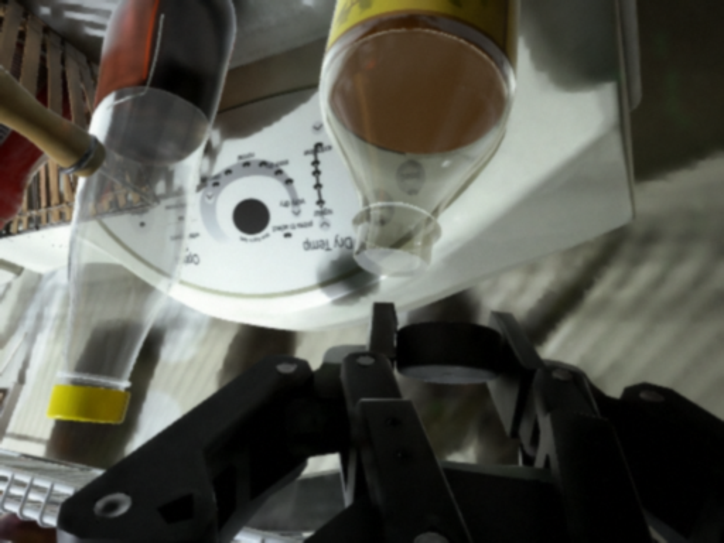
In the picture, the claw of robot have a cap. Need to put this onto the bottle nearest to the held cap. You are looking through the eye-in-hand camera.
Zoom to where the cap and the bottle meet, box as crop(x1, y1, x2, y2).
crop(320, 130, 630, 440)
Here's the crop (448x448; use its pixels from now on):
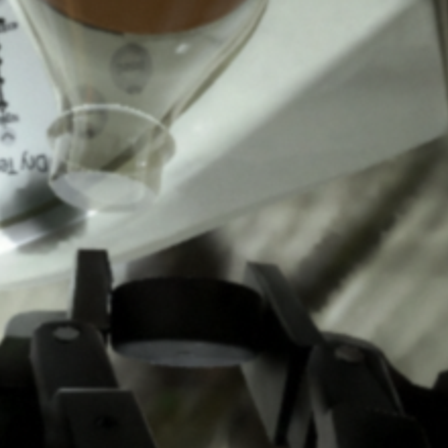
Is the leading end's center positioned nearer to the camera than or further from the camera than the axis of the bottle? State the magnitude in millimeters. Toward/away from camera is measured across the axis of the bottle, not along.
2.9 mm nearer
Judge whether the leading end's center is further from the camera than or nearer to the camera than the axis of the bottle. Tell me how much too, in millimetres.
2.9 mm nearer
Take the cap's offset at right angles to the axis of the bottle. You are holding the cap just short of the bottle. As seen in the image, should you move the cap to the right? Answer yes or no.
No
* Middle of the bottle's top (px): (103, 193)
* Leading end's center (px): (185, 296)
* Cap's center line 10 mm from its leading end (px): (184, 346)
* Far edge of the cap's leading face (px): (178, 314)
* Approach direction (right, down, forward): [0.15, -0.92, 0.36]
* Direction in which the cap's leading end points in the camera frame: [0.08, -0.93, 0.36]
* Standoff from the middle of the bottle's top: 21.6 mm
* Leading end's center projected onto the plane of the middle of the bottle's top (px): (193, 198)
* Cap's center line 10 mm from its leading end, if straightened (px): (180, 345)
